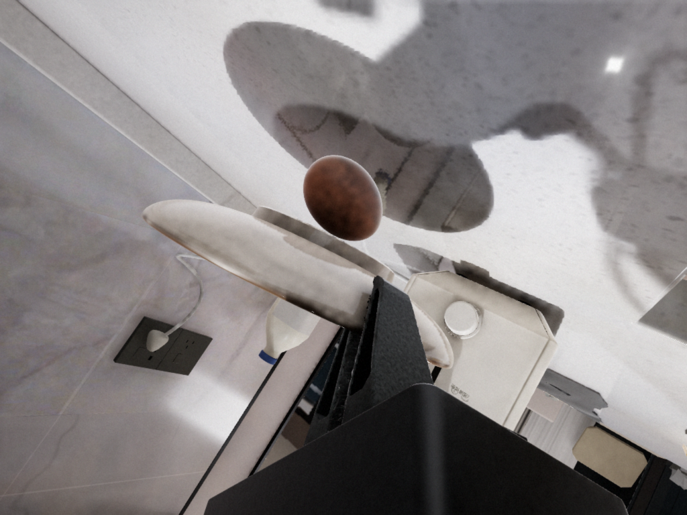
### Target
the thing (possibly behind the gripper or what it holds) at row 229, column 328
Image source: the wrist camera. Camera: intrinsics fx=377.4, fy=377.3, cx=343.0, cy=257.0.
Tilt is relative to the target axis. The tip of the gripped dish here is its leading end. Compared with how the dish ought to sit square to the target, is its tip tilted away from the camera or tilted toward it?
Toward it
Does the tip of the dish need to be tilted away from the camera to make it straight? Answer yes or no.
yes
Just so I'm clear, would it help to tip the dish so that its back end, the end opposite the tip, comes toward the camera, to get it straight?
Yes
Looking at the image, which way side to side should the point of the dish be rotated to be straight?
Right
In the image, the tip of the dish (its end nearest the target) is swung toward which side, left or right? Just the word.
left
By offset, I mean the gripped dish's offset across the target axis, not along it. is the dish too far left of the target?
no
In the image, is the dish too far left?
No
